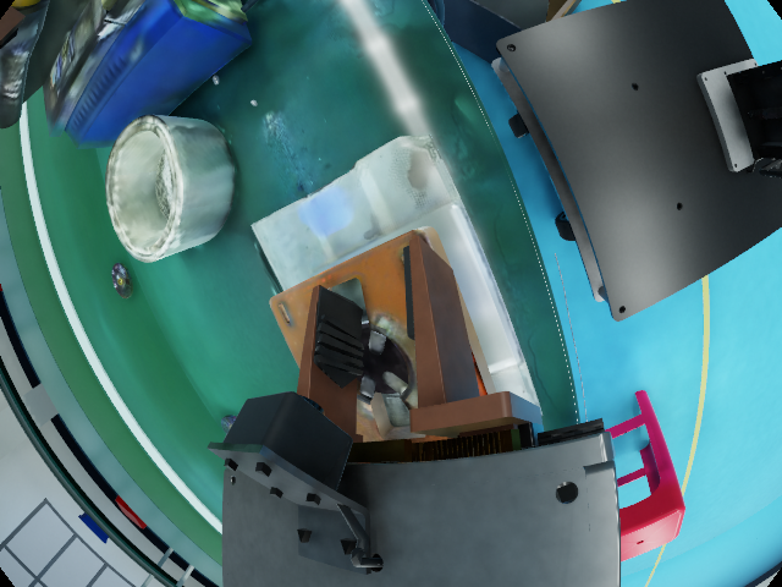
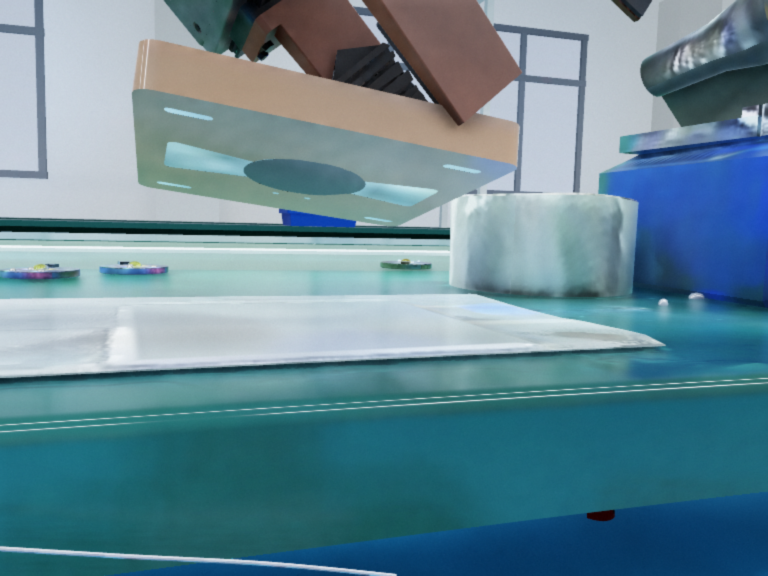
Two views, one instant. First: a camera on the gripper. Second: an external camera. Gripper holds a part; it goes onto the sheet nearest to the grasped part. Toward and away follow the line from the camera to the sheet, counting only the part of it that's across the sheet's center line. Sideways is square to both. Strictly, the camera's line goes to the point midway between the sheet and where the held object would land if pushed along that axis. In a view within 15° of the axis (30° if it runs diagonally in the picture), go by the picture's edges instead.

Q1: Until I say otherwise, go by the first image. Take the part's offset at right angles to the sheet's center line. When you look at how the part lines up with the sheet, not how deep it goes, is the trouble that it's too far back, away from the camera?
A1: No
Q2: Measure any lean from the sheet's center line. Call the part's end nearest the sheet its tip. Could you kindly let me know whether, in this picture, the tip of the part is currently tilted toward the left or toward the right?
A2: The tip is tilted toward the right.
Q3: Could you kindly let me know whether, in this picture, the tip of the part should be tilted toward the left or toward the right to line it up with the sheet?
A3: The tip should be tilted toward the left.
